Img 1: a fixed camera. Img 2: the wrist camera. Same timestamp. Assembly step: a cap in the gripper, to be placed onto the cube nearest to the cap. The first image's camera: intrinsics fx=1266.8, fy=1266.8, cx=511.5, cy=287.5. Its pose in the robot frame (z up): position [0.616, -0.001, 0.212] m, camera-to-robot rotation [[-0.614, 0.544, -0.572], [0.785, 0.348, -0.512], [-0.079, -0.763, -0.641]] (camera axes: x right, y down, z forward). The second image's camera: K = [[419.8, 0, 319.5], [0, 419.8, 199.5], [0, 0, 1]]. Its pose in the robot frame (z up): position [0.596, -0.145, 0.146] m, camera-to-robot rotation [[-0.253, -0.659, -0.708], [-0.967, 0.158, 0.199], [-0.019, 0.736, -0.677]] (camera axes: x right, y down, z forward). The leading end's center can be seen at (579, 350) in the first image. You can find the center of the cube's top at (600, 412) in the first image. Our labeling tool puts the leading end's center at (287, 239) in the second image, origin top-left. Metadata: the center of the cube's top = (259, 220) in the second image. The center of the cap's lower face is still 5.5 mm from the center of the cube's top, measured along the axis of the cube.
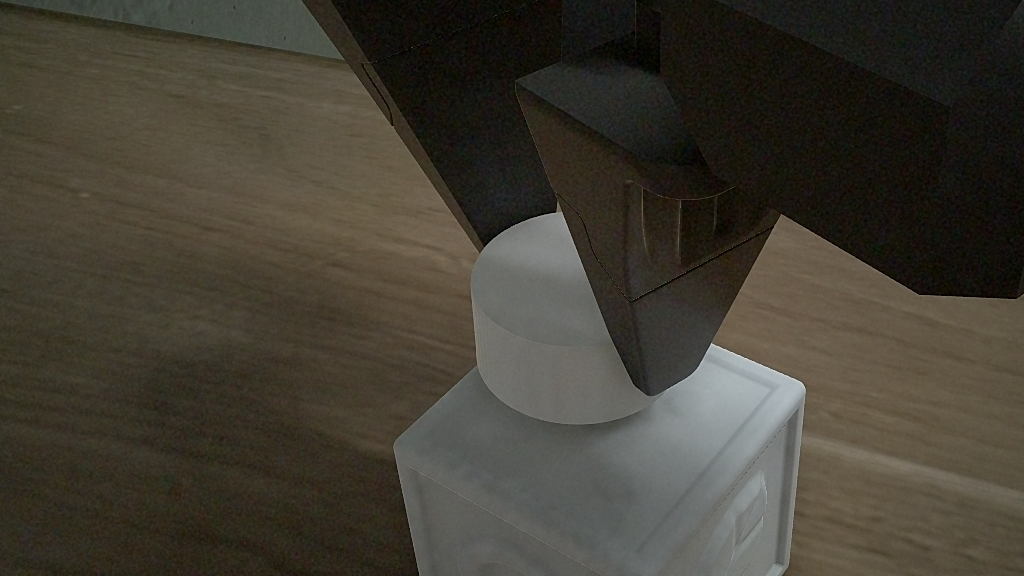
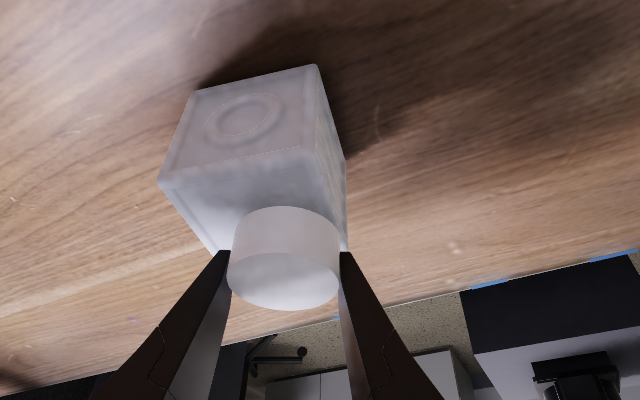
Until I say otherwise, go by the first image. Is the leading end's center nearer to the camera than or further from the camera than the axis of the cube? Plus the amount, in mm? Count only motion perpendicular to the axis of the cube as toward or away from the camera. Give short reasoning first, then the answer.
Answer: The first image: leading end at (579, 350), cube at (600, 412)
The second image: leading end at (287, 239), cube at (259, 220)
Let g be the gap along the axis, d the offset away from the first image's camera, and s the offset to the right in the first image
s ≈ -3.1 mm
In the first image it looks 11.1 mm out along the axis: 0.7 g + 0.72 d + 0.01 s = 11.1
In the second image it looks 10.5 mm across the axis (right is positive): 0.9 d - 0.44 s = 10.5
Solving: g = 5.5 mm, d = 10.2 mm
Final answer: 10.2 mm further
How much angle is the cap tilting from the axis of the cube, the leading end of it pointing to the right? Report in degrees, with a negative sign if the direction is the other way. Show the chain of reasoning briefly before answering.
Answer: Leading end at (579, 350)
10 mm back along its center line: (578, 308)
If it were straight, that would be at (576, 308)
The difference has a component of 1.5 px to the right
At about 5.78 px/mm, that's 1.5 / 5.78 = 0.3 mm
Its back end leans asin(0.3 / 10) = 2° that way, so its leading end points to the left
Final answer: -2
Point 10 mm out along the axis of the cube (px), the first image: (598, 371)
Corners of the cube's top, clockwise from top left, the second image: (152, 180), (313, 150), (349, 253), (221, 270)
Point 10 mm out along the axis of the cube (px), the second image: (256, 243)
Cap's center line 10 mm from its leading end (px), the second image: (285, 264)
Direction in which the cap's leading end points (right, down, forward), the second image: [0.04, -0.75, 0.66]
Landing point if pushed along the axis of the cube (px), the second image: (288, 227)
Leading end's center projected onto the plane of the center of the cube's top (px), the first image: (580, 372)
